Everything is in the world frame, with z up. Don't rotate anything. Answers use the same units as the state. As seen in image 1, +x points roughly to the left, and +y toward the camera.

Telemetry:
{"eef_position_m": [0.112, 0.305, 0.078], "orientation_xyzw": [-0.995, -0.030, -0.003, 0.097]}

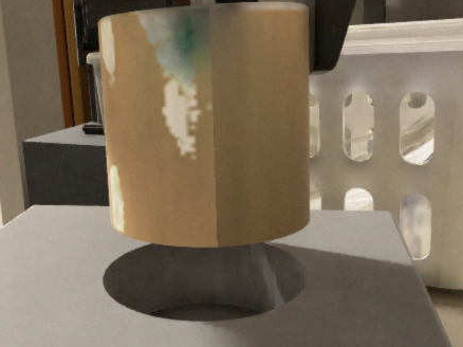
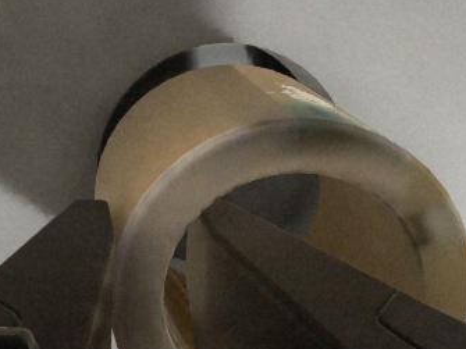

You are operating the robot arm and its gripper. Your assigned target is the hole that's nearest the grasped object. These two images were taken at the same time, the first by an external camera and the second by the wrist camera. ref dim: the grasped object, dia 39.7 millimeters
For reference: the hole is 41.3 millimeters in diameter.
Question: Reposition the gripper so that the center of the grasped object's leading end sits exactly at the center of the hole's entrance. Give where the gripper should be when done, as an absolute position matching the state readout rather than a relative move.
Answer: [0.114, 0.307, 0.067]
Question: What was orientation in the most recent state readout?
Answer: [-0.995, -0.030, -0.003, 0.097]
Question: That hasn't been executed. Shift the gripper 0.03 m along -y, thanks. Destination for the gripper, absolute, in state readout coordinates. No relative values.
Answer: [0.112, 0.275, 0.078]
